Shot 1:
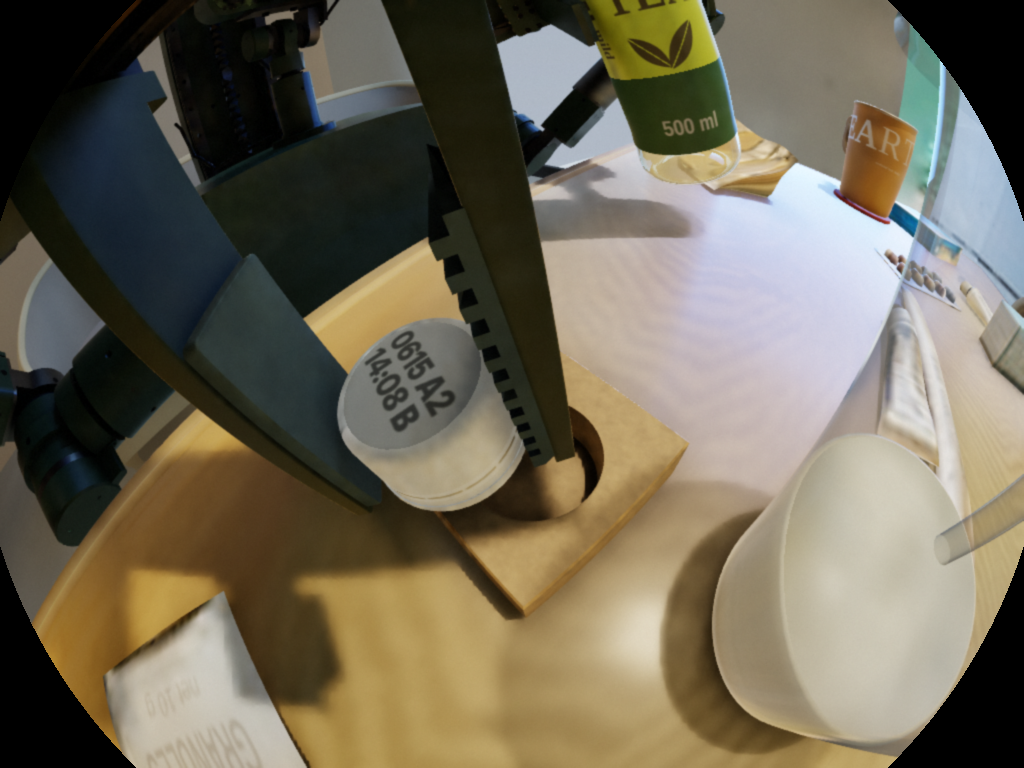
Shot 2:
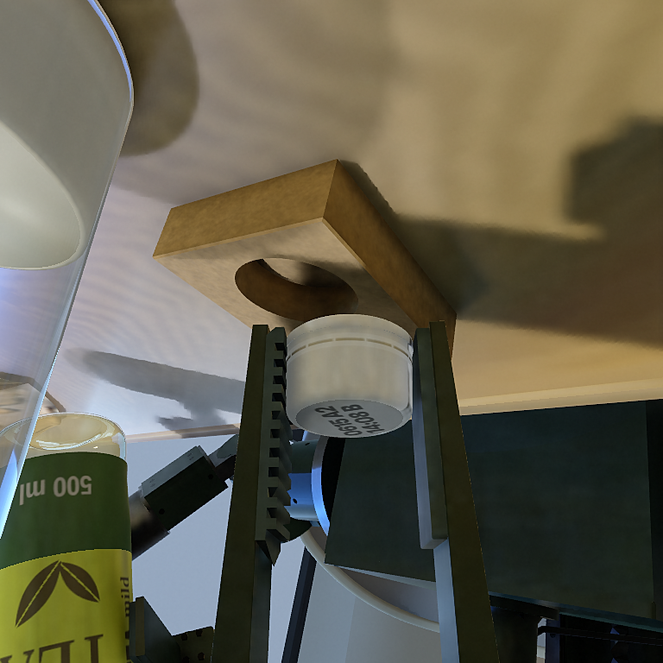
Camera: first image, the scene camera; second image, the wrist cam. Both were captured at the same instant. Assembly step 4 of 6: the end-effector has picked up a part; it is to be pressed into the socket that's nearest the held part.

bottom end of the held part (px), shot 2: (348, 344)
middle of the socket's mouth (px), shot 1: (531, 453)
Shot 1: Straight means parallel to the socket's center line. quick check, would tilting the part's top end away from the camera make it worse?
no
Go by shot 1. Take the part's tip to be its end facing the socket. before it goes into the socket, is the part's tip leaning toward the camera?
no
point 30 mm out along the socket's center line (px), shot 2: (269, 402)
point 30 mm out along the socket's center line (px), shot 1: (526, 357)
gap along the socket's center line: 12 mm
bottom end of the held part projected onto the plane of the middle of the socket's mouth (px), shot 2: (356, 303)
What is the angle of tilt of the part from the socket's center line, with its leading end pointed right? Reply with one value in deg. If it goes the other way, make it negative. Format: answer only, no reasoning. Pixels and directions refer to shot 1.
+11
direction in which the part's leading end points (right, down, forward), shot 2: [0.01, -0.87, 0.49]
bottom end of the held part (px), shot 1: (451, 436)
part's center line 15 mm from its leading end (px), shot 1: (419, 395)
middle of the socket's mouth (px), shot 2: (296, 293)
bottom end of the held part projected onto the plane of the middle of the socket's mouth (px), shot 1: (462, 465)
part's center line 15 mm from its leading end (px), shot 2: (348, 401)
